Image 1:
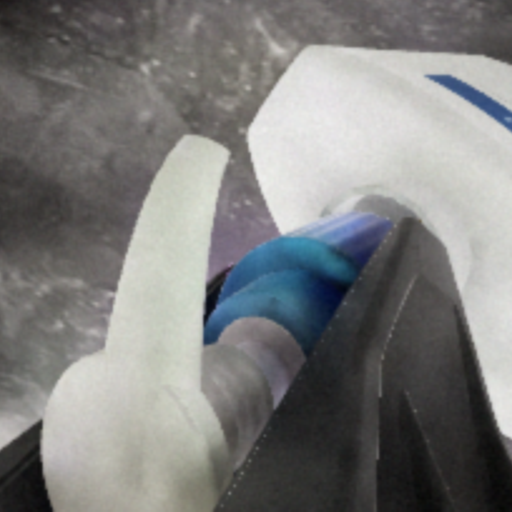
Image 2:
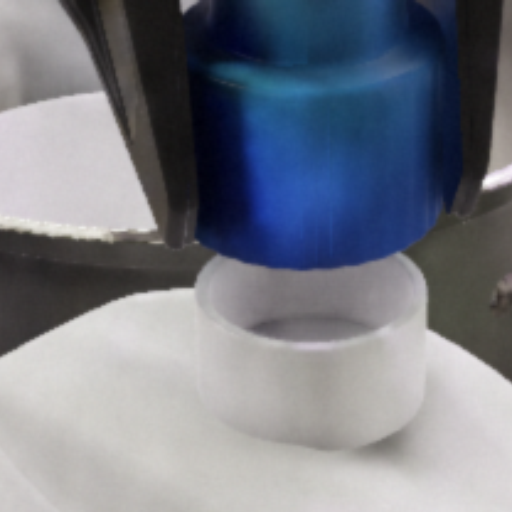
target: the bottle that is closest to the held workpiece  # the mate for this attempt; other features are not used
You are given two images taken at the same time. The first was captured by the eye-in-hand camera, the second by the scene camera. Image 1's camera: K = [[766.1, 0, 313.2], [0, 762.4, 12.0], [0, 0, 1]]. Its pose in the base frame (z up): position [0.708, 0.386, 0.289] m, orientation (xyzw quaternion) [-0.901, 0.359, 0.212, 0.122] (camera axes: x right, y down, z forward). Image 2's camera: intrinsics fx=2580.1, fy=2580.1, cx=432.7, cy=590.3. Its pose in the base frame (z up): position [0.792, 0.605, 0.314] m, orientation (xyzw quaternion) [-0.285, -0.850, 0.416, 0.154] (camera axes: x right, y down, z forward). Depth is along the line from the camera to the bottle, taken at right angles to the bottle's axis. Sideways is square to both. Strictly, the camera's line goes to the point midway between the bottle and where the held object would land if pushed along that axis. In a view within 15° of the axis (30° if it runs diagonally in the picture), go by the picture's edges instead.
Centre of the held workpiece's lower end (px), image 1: (361, 302)
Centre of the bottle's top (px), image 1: (374, 262)
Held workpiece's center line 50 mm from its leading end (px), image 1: (170, 430)
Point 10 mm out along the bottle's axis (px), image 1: (350, 275)
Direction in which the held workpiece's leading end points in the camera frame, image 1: [0.46, 0.06, 0.88]
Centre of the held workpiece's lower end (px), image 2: (308, 207)
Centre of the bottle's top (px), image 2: (310, 286)
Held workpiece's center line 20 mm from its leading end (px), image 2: (306, 42)
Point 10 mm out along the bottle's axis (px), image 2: (310, 208)
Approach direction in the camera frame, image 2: [-0.02, 0.79, 0.61]
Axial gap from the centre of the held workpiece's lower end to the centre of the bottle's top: 7.4 mm
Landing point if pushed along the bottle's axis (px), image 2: (308, 264)
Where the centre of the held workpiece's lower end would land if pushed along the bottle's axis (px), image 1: (379, 291)
